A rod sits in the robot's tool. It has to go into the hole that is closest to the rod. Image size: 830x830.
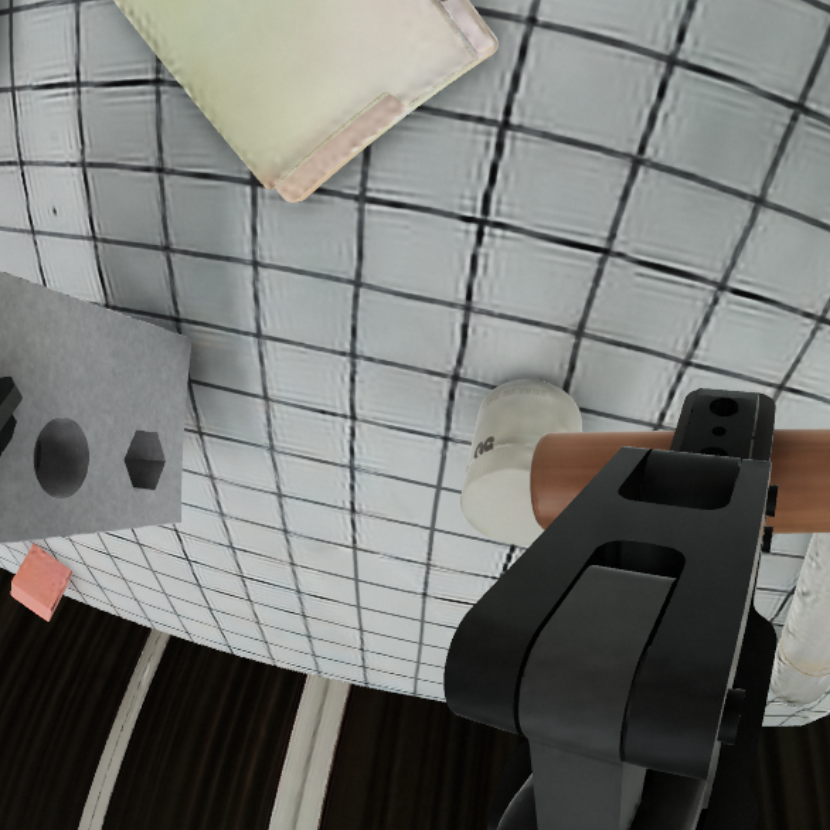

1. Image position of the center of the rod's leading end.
(542, 481)
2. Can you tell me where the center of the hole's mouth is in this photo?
(62, 457)
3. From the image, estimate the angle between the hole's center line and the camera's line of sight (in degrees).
40
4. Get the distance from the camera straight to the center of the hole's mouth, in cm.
24.6 cm
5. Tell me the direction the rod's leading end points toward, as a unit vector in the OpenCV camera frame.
[-0.97, 0.01, 0.24]
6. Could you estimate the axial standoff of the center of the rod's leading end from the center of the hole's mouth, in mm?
178.9
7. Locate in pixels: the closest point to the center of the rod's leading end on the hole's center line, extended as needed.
(542, 489)
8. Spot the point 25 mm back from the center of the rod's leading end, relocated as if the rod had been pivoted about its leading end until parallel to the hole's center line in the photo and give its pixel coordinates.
(637, 484)
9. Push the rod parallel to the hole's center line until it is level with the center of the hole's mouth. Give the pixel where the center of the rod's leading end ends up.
(58, 451)
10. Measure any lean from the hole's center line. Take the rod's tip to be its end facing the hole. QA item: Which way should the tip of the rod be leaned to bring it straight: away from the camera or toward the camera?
The tip should be leaned 13° toward the camera.
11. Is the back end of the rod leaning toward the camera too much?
Yes
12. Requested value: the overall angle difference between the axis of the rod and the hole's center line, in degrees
13
